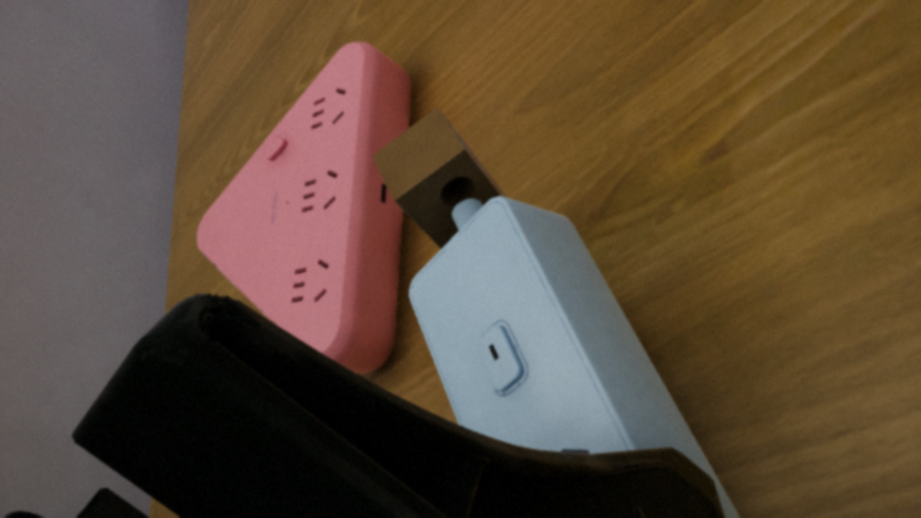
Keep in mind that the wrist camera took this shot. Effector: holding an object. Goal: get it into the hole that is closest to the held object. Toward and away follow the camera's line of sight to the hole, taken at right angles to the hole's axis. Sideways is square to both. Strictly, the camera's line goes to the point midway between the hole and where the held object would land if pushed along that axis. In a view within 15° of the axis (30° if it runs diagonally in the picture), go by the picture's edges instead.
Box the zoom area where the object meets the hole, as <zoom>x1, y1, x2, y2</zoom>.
<zoom>400, 140, 550, 290</zoom>
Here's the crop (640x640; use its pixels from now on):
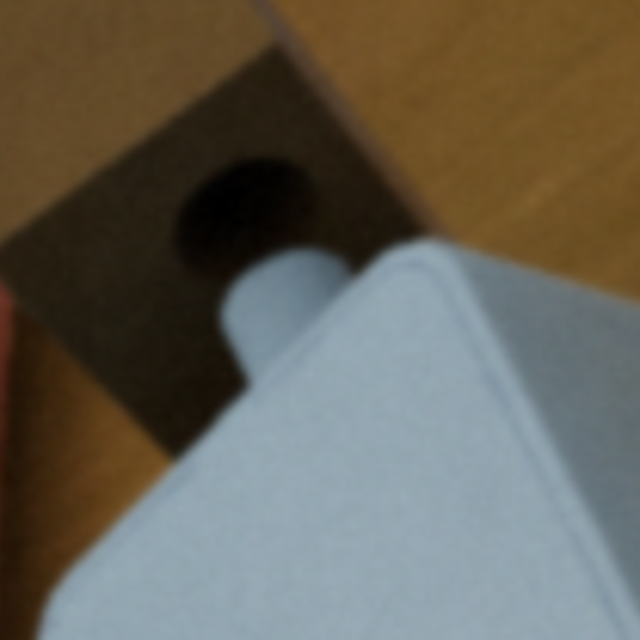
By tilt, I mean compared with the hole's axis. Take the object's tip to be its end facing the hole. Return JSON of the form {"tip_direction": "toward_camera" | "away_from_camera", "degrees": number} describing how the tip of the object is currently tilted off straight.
{"tip_direction": "toward_camera", "degrees": 10.8}
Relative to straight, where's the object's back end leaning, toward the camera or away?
It's leaning away from the camera.
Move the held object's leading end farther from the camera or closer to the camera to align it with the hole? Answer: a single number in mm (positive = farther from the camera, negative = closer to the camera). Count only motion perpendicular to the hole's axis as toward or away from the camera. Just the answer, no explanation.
-4
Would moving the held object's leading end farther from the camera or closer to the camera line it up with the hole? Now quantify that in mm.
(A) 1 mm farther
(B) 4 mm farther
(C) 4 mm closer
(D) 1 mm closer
C
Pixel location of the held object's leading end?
(283,291)
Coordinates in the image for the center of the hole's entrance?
(248,221)
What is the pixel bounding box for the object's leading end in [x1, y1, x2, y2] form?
[217, 243, 348, 337]
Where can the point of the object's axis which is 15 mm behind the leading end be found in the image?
(364,460)
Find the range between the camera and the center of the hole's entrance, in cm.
22.0 cm
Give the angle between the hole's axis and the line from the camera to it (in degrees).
42.6
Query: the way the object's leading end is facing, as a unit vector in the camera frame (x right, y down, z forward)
[-0.35, -0.77, 0.53]
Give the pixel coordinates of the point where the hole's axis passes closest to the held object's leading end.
(263,248)
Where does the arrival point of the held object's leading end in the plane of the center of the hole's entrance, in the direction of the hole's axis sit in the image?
(267,264)
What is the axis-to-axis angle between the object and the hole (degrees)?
11.5
